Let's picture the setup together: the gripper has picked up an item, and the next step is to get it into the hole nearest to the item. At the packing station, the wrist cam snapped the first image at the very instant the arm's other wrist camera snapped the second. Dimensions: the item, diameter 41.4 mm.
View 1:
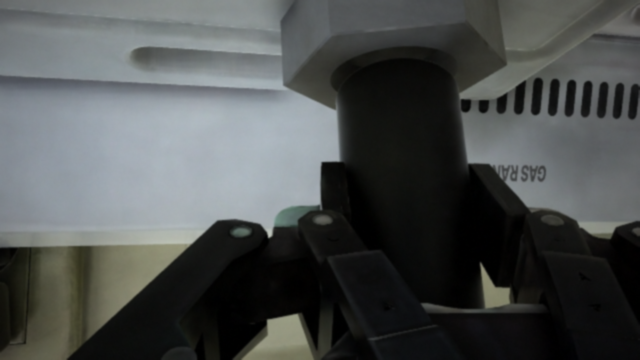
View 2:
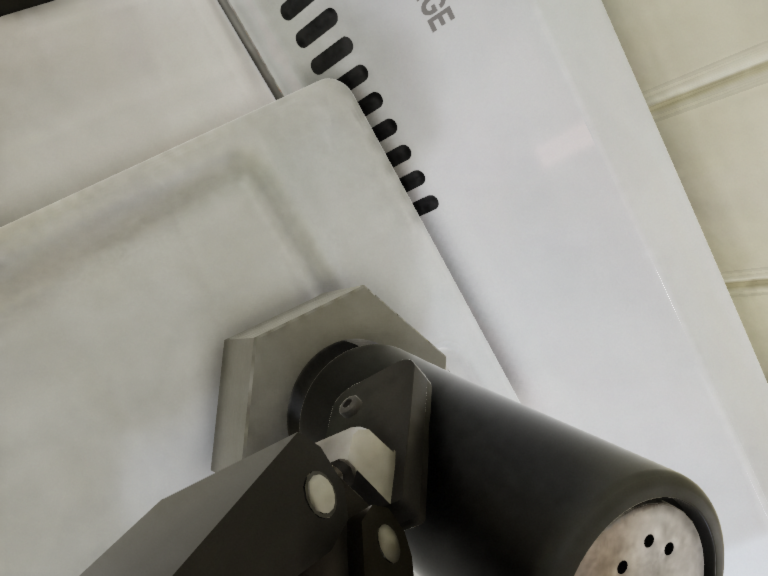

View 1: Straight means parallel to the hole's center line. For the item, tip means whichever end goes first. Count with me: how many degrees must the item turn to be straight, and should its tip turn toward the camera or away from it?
14 degrees, toward the camera.
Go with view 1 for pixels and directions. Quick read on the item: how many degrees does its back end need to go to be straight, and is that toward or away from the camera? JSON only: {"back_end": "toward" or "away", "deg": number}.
{"back_end": "away", "deg": 14}
